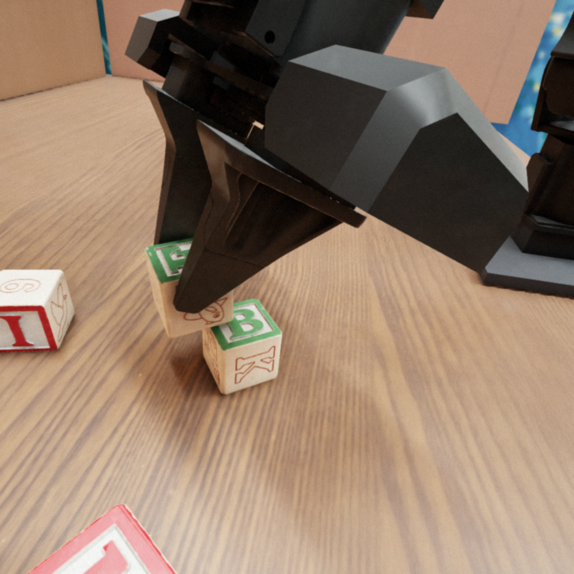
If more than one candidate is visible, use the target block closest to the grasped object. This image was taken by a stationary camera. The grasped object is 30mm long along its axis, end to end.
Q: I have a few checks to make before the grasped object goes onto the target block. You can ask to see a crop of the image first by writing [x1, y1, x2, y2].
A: [40, 170, 340, 470]
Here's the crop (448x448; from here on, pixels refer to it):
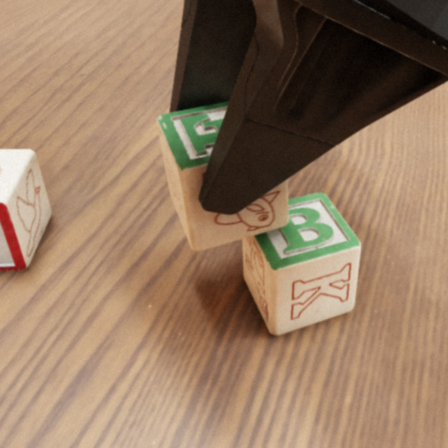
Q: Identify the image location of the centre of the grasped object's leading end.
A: (228, 209)
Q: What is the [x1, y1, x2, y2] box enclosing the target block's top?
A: [239, 189, 364, 271]
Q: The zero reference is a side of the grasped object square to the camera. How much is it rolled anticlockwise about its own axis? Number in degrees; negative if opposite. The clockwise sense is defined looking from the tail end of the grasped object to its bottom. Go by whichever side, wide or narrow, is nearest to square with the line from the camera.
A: 12.8
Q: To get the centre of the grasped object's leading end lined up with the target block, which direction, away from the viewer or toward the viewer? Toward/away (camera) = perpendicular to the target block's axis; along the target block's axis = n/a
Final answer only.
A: toward
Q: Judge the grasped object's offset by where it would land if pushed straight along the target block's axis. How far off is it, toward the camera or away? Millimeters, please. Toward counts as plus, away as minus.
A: -6.4 mm
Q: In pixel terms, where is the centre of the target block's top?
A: (300, 226)
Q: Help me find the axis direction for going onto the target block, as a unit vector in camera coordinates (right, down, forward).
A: [-0.09, 0.81, 0.57]
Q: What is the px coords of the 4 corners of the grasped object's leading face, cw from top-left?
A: (169, 194), (258, 172), (290, 225), (193, 254)
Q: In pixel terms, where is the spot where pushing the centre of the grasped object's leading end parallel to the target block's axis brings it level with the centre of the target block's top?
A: (228, 215)
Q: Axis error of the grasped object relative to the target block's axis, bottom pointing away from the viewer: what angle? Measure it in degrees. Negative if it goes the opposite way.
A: 1.2
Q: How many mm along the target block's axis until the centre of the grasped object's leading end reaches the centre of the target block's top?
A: 2.3 mm
